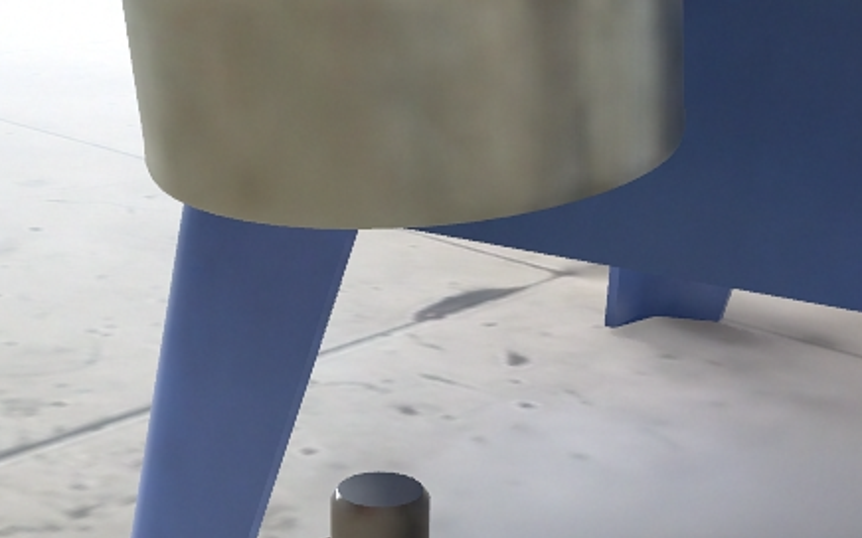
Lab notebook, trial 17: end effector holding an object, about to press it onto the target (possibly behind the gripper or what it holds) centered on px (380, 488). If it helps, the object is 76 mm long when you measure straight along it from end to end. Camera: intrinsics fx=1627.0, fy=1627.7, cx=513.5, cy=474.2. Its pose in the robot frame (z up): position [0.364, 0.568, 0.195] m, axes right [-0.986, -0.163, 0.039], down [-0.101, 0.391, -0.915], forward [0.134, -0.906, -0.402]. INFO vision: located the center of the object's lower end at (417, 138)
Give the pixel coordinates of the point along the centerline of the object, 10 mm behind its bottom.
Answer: (409, 47)
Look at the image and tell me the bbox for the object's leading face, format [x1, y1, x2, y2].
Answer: [147, 68, 686, 230]
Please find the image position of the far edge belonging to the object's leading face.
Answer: (414, 70)
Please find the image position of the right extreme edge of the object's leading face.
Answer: (683, 119)
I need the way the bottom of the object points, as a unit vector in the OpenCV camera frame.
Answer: [0.05, 0.88, 0.47]
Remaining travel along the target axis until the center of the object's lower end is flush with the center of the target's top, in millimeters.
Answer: 39.2 mm
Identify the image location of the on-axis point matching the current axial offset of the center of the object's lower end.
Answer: (382, 152)
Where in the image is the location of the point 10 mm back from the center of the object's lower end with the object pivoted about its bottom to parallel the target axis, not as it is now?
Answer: (418, 45)
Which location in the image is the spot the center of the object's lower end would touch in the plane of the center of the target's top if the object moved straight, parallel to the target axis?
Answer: (412, 463)
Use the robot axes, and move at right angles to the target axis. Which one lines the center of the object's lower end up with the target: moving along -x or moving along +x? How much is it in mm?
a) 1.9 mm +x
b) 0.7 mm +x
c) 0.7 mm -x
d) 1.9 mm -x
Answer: a
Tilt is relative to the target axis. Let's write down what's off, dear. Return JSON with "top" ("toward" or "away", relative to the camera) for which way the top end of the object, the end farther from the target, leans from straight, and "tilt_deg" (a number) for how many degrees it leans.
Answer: {"top": "toward", "tilt_deg": 4}
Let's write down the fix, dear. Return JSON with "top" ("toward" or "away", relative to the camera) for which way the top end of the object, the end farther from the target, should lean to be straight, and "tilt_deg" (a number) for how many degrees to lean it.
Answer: {"top": "away", "tilt_deg": 4}
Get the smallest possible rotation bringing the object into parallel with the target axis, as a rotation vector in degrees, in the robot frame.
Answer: [5, -4, 0]
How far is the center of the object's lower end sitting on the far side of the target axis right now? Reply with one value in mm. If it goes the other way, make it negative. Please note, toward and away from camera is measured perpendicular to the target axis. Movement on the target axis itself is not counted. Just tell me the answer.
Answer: 7.5
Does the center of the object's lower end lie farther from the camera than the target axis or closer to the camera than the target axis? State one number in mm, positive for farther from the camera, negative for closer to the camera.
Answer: 7.5
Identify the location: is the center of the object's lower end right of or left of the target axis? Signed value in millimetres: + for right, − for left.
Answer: 3.7
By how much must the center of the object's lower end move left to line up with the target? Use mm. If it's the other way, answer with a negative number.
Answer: 3.7
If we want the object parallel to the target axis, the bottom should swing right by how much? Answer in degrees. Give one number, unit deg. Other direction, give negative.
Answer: -6
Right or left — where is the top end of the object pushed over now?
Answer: It is pushed over to the left.
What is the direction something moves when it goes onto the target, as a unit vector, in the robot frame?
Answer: [0.00, 0.00, -1.00]
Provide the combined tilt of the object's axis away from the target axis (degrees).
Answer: 7
